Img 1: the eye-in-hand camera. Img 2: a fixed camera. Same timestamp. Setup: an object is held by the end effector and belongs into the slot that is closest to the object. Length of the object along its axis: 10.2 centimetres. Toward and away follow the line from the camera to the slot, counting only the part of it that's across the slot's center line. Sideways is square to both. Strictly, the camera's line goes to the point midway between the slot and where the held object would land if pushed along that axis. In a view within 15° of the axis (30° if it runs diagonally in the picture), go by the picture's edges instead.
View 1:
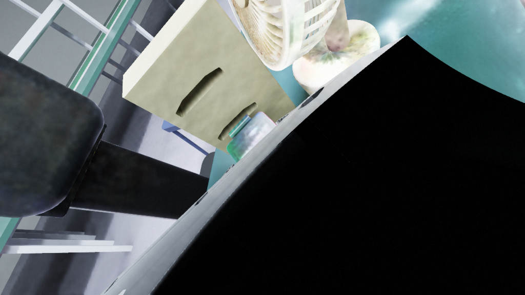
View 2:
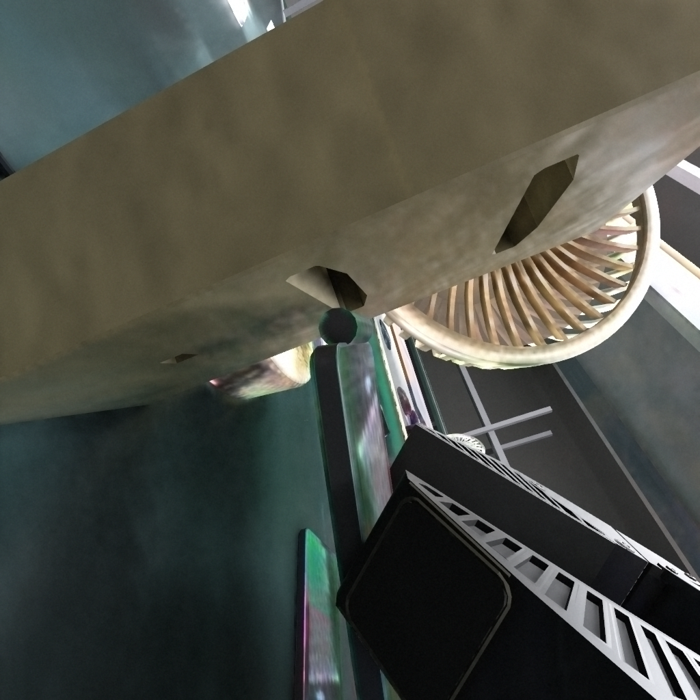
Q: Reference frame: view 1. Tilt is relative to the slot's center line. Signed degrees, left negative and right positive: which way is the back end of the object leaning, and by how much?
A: +7.3°
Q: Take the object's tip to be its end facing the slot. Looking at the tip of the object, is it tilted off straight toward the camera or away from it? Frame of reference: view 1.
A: Toward
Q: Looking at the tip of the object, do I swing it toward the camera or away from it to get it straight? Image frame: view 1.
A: Away
